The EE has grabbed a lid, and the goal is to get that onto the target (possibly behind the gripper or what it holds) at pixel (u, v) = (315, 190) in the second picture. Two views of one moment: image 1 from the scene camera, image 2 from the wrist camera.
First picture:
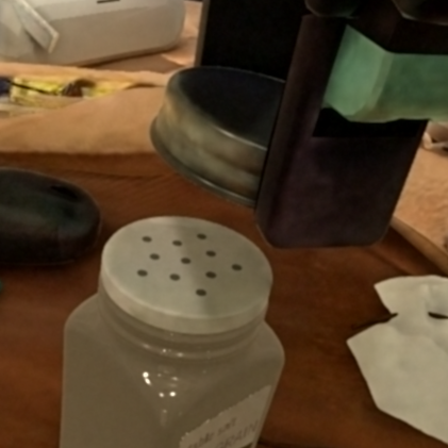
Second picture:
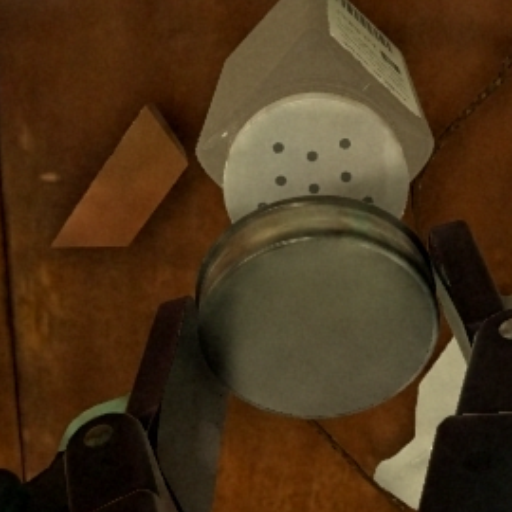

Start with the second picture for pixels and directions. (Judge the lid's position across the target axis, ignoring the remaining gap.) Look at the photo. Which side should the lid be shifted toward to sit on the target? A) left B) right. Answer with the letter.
B
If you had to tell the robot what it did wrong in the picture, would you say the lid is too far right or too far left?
I'd say it's too far left.
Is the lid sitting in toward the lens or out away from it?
out
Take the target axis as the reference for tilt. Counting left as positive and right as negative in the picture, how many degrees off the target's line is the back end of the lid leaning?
-2°
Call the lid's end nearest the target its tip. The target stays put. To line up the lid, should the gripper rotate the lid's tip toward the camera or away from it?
Rotate the tip 9° away from the camera.
